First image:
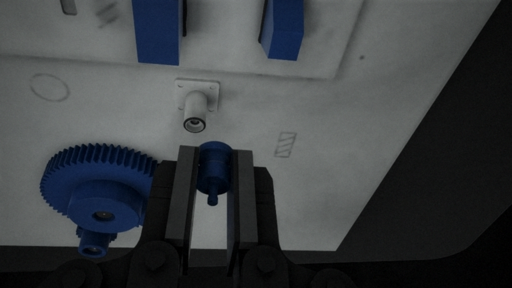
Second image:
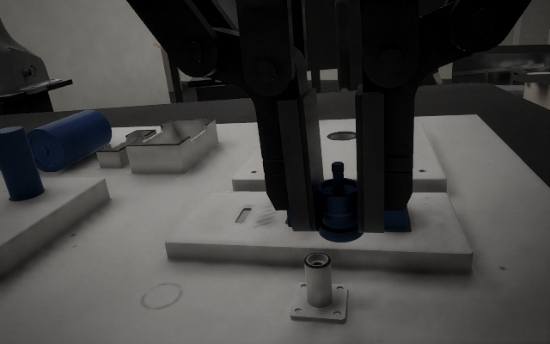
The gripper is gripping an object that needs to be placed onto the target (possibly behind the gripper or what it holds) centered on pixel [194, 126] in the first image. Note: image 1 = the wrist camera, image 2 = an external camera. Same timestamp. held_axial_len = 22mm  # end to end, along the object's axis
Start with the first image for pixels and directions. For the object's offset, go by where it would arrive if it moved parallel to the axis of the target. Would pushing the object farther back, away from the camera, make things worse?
Yes
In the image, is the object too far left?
No
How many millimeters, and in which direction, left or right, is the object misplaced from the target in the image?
8.0 mm, right
